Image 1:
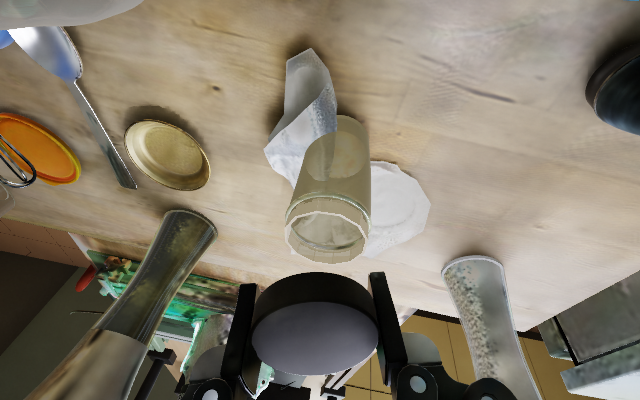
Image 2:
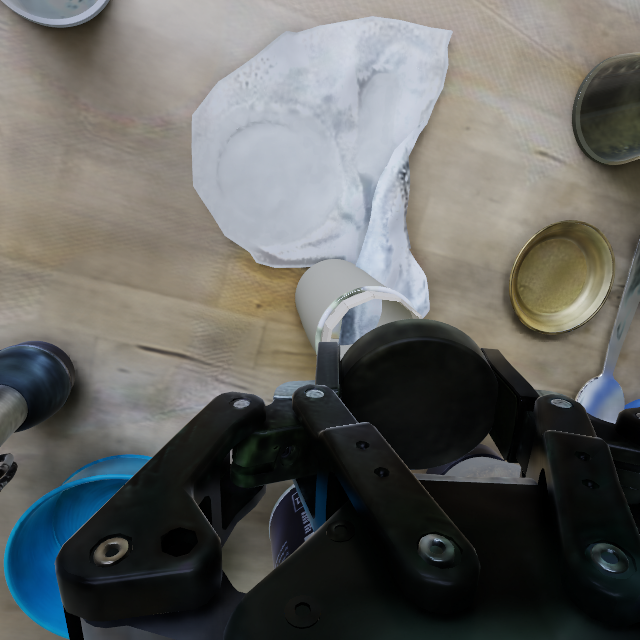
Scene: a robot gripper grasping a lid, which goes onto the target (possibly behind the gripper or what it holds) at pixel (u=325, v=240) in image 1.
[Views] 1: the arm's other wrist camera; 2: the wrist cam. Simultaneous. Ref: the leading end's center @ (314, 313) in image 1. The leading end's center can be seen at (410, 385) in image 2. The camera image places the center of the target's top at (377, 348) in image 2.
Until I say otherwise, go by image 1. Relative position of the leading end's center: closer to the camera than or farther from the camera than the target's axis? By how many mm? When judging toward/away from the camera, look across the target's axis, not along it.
0.4 mm closer

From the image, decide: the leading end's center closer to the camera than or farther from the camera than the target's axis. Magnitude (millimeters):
0.4 mm closer

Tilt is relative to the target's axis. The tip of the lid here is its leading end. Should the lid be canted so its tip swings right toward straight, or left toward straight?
Right

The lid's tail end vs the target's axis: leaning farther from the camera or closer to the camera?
closer

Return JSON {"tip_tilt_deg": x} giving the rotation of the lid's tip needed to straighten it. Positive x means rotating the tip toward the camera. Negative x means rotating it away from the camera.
{"tip_tilt_deg": 13.0}
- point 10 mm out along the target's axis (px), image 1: (322, 256)
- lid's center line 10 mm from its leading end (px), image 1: (315, 335)
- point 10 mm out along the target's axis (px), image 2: (385, 356)
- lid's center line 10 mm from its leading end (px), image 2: (415, 403)
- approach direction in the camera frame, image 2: [-0.17, -0.25, 0.95]
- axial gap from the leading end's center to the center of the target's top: 39.3 mm
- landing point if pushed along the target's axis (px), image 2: (376, 348)
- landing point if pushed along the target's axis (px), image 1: (326, 240)

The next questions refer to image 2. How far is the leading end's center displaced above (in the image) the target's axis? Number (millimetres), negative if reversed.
-0.3
